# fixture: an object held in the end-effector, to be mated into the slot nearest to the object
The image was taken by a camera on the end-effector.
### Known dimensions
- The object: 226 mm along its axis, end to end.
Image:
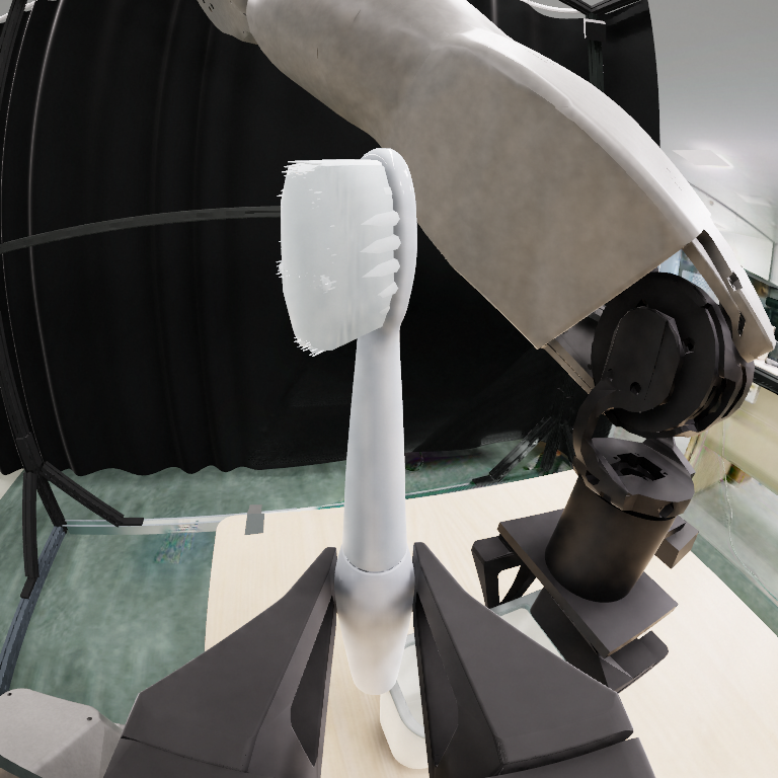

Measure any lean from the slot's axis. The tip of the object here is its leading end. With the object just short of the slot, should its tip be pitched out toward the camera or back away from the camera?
Out toward the camera

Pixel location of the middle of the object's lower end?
(374, 675)

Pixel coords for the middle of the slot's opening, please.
(426, 685)

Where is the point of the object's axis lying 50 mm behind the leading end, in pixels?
(374, 653)

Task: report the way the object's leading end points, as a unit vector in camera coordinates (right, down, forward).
[-0.03, 0.82, 0.57]

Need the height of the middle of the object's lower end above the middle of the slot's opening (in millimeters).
11.2 mm

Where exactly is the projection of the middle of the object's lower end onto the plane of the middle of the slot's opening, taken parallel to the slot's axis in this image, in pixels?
(374, 683)
